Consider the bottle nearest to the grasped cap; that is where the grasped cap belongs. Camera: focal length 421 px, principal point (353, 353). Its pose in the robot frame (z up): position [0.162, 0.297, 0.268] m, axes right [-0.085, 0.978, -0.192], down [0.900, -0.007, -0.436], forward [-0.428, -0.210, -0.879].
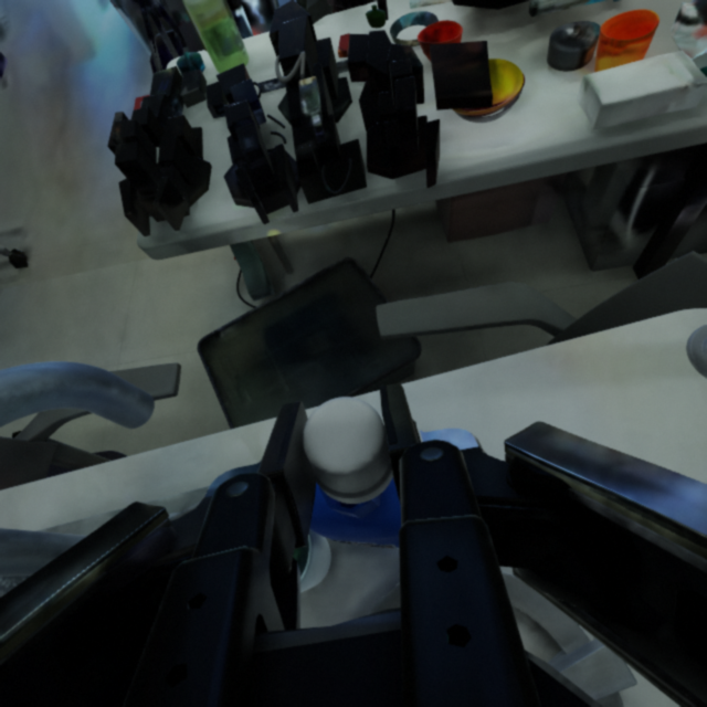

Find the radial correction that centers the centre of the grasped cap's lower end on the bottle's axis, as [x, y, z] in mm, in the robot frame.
[3.6, -6.0, 0.0]
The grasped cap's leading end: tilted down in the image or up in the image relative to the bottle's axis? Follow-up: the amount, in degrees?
Down, 6°
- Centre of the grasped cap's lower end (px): (354, 460)
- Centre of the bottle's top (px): (347, 482)
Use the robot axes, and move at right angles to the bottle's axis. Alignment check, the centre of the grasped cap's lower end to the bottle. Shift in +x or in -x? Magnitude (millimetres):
+x, 3.6 mm
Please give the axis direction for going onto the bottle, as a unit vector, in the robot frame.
[0.00, 0.00, -1.00]
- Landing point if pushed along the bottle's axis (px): (365, 472)
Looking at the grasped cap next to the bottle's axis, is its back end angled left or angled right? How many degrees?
Right, 3°
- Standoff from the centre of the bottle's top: 19.7 mm
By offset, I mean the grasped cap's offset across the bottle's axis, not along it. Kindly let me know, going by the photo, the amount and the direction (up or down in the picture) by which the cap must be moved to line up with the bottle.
Down, 3.1 mm
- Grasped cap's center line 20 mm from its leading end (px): (344, 436)
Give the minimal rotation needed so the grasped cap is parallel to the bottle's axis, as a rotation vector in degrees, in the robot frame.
[3, 6, 0]
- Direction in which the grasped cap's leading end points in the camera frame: [0.13, 0.53, 0.84]
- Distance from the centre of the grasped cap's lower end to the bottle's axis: 7.0 mm
